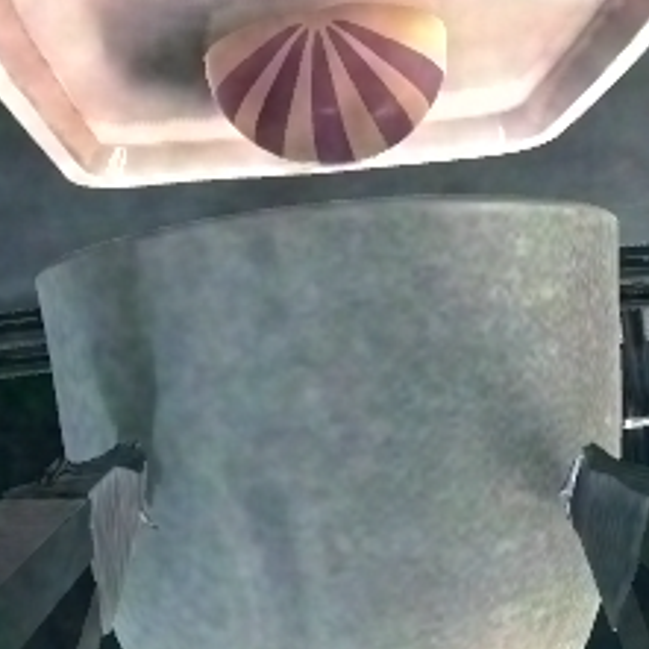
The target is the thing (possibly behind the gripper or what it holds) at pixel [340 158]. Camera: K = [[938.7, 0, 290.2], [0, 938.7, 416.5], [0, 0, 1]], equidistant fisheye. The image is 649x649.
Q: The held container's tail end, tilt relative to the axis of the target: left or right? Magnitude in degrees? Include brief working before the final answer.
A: Leading end at (329, 245)
50 mm back along its center line: (350, 475)
If it were straight, that would be at (355, 476)
The difference has a component of 5.1 px left
At about 4.65 px/mm, that's 5.1 / 4.65 = 1.1 mm
Its tail end leans asin(1.1 / 50) = 1° that way, so its leading end points right
=> 1° left
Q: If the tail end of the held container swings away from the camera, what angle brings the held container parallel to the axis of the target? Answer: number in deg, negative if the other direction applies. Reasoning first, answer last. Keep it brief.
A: If it were straight, the held container would be seen about 78° from end-on
It's seen about 83° from end-on
Its tail end leans 83 - 78 = 5° away from the camera, so its leading end points towards the camera
=> -5
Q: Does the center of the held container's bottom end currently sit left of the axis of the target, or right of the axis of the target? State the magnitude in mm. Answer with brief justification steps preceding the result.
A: Leading end at (329, 245), target at (340, 158)
Gap along the axis ≈ 21.8 mm
Pushed straight on, it lands at (317, 150)
Its miss has a component of 21.9 px left
Scale that way ≈ 4.45 px/mm
Offset = 21.9 / 4.45 = 4.9 mm
=> 4.9 mm left
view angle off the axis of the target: 73°
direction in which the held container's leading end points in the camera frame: [-0.09, -0.99, -0.06]
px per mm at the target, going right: 4.4
